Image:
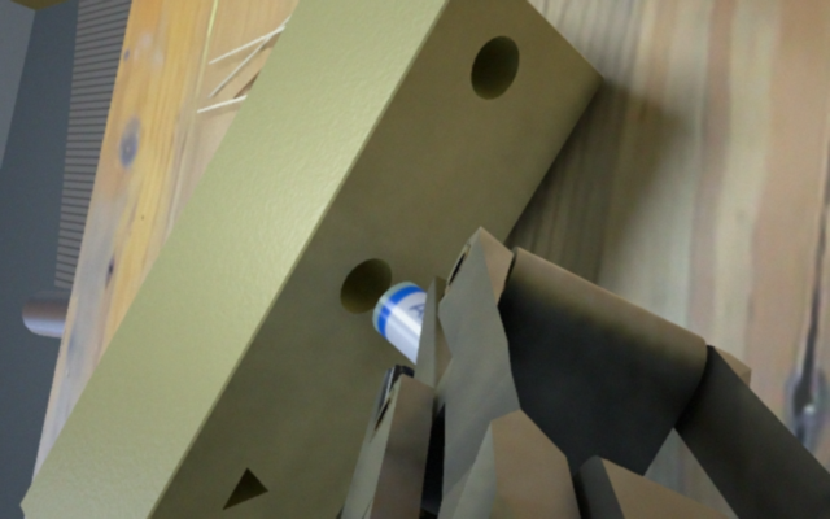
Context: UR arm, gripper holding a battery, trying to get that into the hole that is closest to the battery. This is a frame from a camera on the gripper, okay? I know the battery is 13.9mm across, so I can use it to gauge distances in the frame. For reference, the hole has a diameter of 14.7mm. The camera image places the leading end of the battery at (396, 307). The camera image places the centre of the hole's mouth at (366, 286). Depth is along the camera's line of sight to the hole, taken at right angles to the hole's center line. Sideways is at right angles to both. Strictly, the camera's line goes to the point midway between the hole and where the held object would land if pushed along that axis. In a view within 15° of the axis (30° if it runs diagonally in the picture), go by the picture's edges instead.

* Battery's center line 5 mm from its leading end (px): (408, 317)
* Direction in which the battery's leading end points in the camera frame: [-0.61, -0.46, 0.65]

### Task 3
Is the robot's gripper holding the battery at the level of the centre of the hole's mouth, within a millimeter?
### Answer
No
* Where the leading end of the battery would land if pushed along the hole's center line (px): (375, 290)
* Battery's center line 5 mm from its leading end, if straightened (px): (408, 317)
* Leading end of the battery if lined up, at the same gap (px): (387, 303)

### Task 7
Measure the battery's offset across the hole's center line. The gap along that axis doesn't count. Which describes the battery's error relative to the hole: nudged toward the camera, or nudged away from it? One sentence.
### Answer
It's nudged away from the camera.

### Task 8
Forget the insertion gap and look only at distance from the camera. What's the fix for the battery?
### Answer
Move it toward the camera.
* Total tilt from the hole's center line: 1°
